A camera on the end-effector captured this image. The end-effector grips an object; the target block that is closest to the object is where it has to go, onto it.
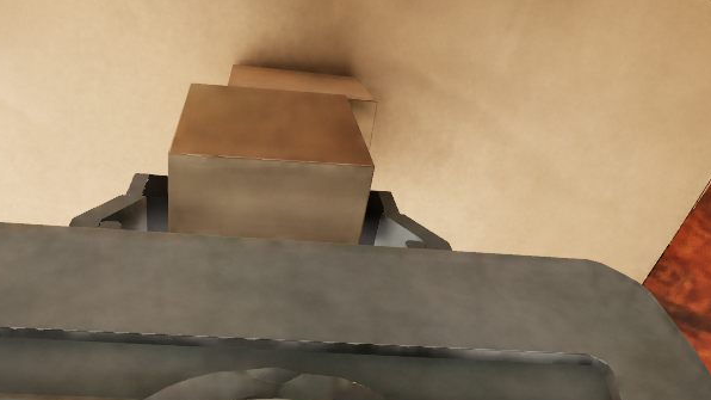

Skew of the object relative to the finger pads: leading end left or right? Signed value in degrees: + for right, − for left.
-1
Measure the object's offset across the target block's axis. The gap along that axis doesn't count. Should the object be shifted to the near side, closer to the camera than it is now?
No
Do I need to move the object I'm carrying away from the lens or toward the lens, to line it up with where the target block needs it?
I need to move it away from the lens.
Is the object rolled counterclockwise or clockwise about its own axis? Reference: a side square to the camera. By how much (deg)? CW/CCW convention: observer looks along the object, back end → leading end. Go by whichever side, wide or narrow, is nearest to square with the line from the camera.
Clockwise, 6°
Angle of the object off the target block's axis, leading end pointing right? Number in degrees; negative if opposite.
+1
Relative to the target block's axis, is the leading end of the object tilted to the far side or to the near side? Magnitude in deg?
Near side, 9°
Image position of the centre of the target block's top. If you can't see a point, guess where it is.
(294,164)
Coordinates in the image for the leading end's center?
(262,159)
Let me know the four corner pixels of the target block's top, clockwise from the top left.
(225,85), (379,100), (356,235), (216,224)
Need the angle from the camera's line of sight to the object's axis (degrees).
26°
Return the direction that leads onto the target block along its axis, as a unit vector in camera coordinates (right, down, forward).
[-0.06, -0.37, 0.93]
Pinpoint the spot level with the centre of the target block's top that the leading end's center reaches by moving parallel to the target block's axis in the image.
(262,155)
